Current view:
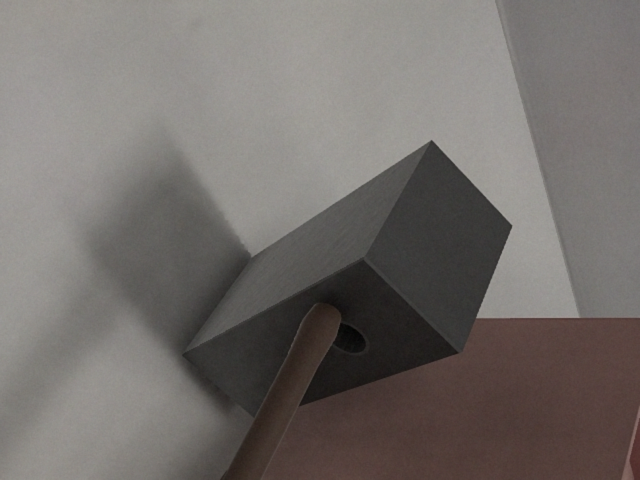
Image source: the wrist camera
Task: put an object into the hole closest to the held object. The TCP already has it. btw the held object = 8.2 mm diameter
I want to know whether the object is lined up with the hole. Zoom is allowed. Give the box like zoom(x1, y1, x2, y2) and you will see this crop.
zoom(210, 200, 420, 410)
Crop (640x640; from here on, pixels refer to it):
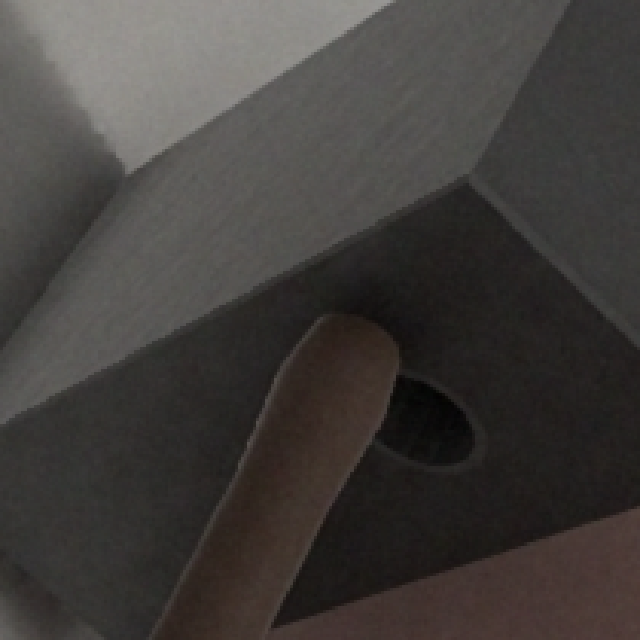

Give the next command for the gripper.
Swing the object's tail end 2.5 deg left, pivoting on its leading end. Shift the object 0.006 m right and 0.007 m farther from the camera. Then slide it straight in.
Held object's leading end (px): (357, 343)
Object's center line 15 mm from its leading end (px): (275, 504)
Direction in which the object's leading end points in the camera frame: [0.39, -0.68, 0.63]
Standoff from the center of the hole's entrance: 0.001 m
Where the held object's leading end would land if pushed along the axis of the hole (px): (365, 329)
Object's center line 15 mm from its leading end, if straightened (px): (268, 497)
